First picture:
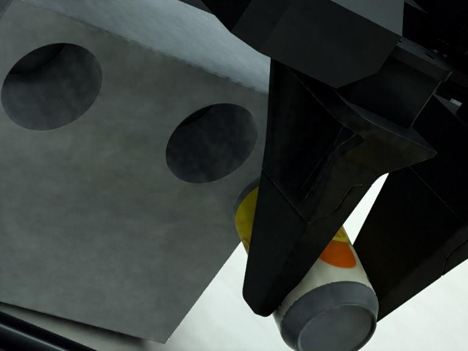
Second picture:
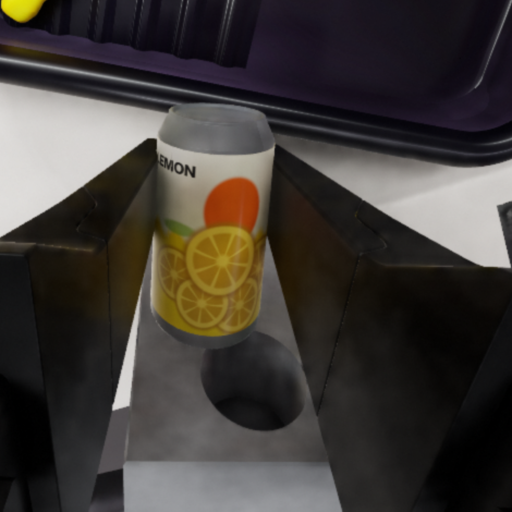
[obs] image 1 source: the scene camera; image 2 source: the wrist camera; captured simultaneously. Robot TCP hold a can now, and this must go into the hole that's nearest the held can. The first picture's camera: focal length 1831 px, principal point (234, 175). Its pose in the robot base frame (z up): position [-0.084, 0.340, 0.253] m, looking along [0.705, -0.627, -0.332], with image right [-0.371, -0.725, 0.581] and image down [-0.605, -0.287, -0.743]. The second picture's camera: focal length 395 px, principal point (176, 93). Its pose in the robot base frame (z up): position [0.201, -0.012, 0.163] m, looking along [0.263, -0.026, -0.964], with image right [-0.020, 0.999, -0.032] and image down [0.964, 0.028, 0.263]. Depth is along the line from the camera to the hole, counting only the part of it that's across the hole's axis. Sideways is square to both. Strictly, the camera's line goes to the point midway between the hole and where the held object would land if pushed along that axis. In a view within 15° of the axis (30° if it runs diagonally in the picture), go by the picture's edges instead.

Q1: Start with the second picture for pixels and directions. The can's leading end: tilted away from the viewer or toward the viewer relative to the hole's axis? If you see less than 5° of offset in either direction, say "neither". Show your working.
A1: If it were straight, the can would be seen about 46° from end-on
It's seen about 53° from end-on
Its tail end leans 53 - 46 = 7° away from the viewer, so its leading end points toward the viewer
So: Toward
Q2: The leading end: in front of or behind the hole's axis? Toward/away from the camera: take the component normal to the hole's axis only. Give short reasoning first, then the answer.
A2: The second picture: leading end at (204, 308), hole at (252, 373)
The first picture: leading end at (277, 201), hole at (211, 143)
Let g be the gap along the axis, d the offset away from the second picture's camera, and s the offset to the right in the second picture
s ≈ -14.0 mm
In the second picture it looks 11.2 mm out along the axis: 0.65 g + 0.76 d + 0.06 s = 11.2
In the first picture it looks 7.6 mm across the axis (right is positive): -0.94 d - 0.33 s = 7.6
Solving: g = 22.2 mm, d = -3.2 mm
So: In front
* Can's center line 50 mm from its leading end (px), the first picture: (332, 327)
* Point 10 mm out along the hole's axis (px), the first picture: (224, 164)
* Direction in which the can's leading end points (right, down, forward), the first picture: [-0.28, -0.68, 0.68]
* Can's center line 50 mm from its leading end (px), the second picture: (216, 122)
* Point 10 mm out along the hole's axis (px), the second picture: (254, 345)
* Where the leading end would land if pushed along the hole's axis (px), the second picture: (201, 374)
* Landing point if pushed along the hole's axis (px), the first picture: (248, 155)
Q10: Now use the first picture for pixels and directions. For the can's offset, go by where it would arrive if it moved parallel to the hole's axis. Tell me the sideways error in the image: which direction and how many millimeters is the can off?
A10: Right, 7.5 mm
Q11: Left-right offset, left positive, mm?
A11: -7.5 mm
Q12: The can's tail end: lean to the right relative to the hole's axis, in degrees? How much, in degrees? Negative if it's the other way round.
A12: -6
